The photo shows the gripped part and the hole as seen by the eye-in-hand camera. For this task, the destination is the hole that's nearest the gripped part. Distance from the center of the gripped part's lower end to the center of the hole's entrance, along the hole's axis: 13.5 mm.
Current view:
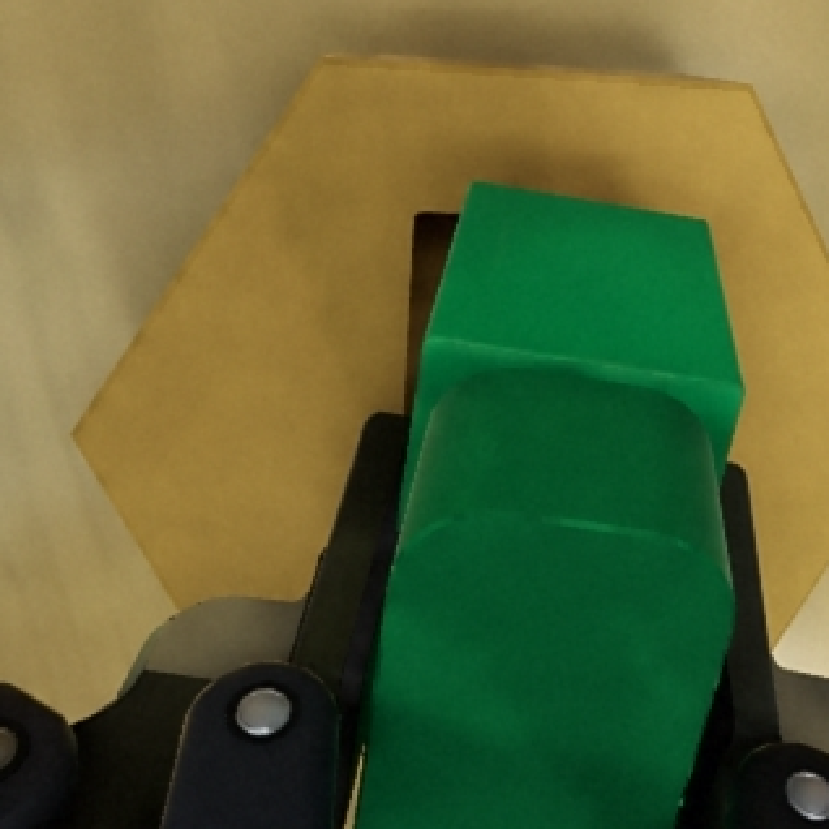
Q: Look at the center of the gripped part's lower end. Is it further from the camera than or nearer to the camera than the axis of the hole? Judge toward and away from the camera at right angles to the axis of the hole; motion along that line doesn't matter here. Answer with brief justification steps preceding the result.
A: Leading end at [550, 406], hole at [521, 437]
Gap along the axis ≈ 13.5 mm
Pushed straight in, it lands at [538, 375]
Its miss has a component of 52.2 px nearer to the camera
Scale that way ≈ 6.42 px/mm
Offset = 52.2 / 6.42 = 8.1 mm
So: nearer
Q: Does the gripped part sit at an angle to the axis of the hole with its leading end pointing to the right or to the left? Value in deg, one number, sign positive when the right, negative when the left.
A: 14
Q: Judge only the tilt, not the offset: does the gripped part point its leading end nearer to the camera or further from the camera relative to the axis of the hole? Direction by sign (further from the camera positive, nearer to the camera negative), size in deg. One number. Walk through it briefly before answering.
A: Leading end at [550, 406]
50 mm back along its center line: [526, 718]
If it were straight, that would be at [619, 591]
The difference has a component of 100.6 px further from the camera
At about 9.98 px/mm, that's 100.6 / 9.98 = 10.1 mm
Its tail end leans asin(10.1 / 50) = 12° that way, so its leading end points nearer to the camera
So: -12
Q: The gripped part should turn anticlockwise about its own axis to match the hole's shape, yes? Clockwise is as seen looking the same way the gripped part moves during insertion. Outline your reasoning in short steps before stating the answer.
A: Across its leading end, its midline runs from [437, 388] to [661, 423]
Matched to the hole, that would run from [436, 397] to [663, 415]
So it's rolled about 5° clockwise
So: yes
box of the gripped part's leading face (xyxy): [409, 179, 711, 599]
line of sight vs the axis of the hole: 22 degrees
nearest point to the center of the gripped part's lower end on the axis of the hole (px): [531, 473]
